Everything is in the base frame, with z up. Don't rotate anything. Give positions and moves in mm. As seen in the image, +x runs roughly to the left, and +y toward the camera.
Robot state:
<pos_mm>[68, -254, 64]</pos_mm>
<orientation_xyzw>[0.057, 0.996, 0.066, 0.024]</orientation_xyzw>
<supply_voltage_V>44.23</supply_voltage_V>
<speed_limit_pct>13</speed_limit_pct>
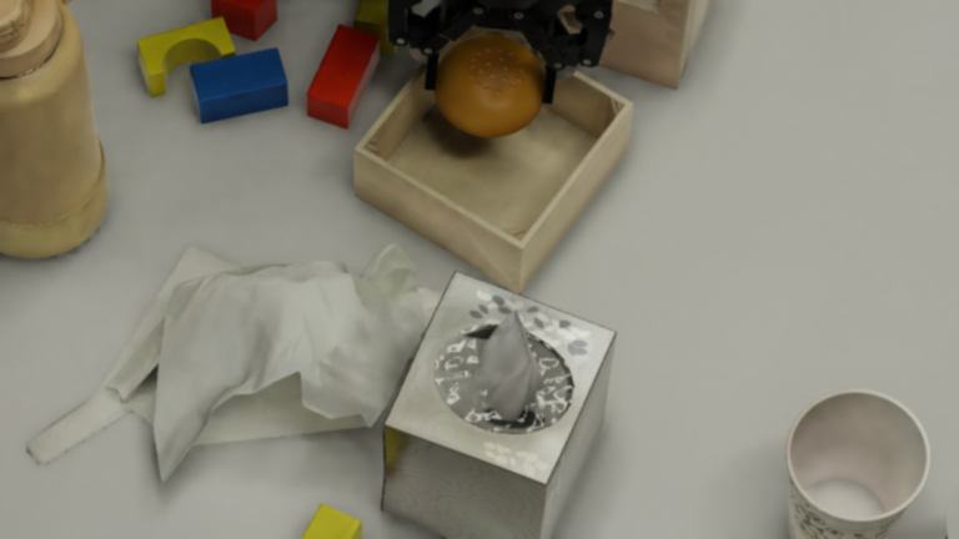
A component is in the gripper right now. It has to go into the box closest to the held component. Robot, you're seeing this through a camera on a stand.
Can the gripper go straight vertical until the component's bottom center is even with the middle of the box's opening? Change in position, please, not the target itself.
[0, 0, -8]
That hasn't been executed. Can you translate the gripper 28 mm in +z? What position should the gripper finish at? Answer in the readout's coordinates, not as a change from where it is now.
[68, -254, 92]
